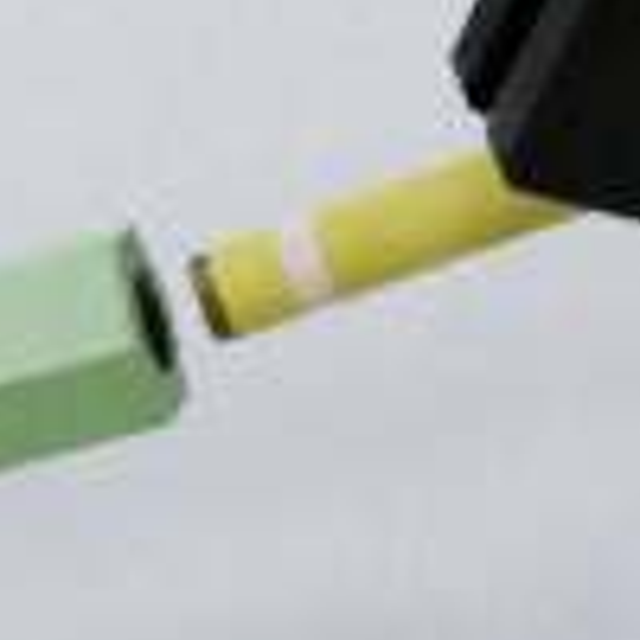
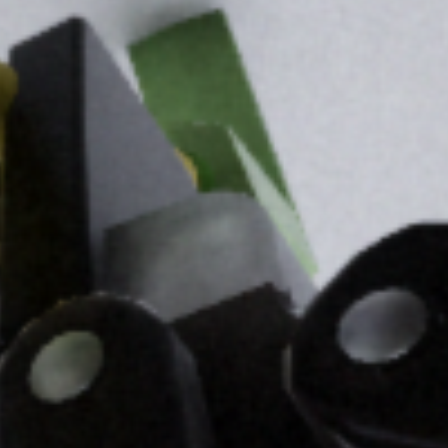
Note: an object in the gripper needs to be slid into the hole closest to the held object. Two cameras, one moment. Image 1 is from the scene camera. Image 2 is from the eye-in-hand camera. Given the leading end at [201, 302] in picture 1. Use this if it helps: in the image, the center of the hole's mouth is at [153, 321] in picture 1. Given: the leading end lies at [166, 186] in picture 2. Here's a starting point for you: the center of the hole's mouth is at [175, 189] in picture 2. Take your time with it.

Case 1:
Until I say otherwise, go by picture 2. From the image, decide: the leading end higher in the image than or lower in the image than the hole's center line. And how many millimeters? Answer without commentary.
Lower, 0.4 mm
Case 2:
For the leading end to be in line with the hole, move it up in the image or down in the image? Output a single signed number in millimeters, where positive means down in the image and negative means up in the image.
-0.4
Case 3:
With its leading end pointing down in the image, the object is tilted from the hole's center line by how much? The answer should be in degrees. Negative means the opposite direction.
-2.2
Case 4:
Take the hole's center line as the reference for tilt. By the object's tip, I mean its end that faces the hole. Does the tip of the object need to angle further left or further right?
Further left
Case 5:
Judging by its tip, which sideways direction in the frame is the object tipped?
Right
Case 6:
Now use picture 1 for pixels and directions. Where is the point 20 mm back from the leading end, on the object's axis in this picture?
[433, 218]
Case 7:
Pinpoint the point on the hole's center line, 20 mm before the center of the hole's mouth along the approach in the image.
[389, 256]
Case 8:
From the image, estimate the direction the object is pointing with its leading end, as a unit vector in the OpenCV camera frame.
[-0.94, 0.34, -0.04]
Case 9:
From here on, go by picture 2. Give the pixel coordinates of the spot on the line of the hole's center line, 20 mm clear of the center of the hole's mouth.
[134, 151]
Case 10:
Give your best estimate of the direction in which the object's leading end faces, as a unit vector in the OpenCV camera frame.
[0.46, 0.15, 0.87]
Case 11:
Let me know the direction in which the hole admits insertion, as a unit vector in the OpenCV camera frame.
[0.35, 0.20, 0.92]
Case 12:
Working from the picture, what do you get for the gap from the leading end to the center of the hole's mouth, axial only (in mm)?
4.2 mm
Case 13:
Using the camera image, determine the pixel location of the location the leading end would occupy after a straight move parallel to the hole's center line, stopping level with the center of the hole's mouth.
[174, 193]
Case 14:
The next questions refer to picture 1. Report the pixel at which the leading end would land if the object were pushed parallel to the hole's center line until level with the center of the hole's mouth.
[151, 316]
